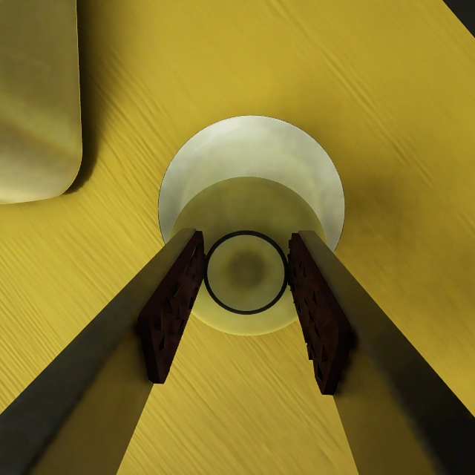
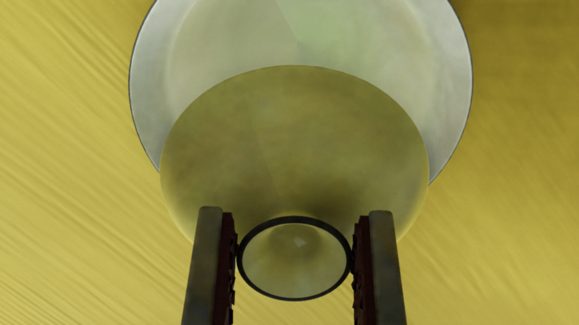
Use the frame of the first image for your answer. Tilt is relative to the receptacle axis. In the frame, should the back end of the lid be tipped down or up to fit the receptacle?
up

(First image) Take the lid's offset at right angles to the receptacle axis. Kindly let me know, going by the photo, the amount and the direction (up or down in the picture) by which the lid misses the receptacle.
Down, 23.3 mm

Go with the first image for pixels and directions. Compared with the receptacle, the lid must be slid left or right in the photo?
Right

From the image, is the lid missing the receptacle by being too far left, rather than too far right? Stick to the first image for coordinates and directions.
Yes
